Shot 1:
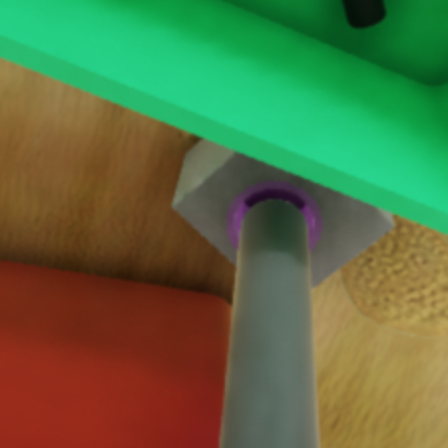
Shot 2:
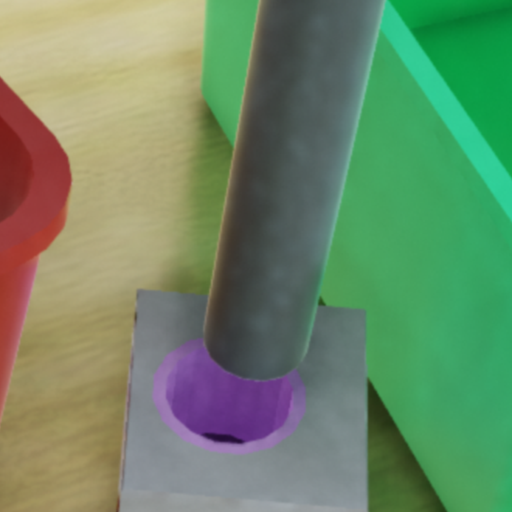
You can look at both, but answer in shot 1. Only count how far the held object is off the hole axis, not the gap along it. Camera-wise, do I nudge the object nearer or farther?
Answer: farther
